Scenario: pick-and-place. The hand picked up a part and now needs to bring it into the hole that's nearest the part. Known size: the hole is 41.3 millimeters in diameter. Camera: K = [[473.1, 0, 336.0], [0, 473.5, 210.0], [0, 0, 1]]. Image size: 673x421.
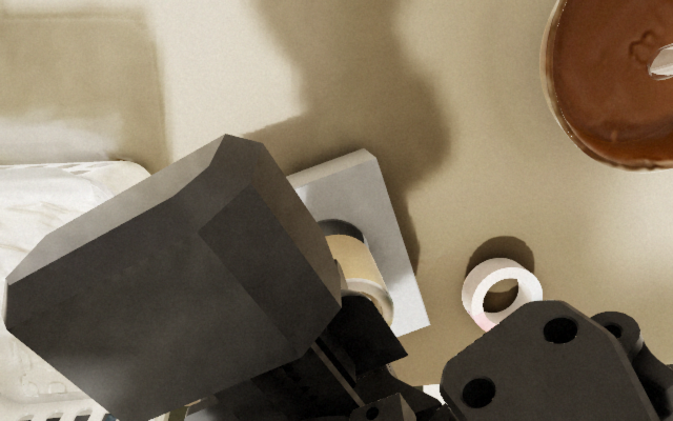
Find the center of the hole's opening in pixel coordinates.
(331, 256)

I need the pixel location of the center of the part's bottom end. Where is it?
(335, 269)

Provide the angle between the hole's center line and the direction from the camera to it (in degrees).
21 degrees

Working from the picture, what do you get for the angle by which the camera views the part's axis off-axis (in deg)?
34 degrees

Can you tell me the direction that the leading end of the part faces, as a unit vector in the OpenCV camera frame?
[-0.17, -0.42, 0.89]

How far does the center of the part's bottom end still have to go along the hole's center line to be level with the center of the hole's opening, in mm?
11.1 mm

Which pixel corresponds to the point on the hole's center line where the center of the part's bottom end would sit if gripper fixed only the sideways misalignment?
(333, 264)

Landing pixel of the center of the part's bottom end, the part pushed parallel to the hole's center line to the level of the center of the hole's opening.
(332, 261)

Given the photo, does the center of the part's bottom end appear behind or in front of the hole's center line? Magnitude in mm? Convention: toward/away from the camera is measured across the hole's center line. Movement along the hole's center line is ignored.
behind, 2.9 mm

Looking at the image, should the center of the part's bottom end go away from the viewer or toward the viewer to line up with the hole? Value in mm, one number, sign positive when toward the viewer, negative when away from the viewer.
2.9

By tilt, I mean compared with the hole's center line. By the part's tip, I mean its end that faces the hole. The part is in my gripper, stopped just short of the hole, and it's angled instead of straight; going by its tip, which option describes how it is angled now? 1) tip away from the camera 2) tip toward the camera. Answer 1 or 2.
2

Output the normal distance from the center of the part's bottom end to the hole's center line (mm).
2.9 mm
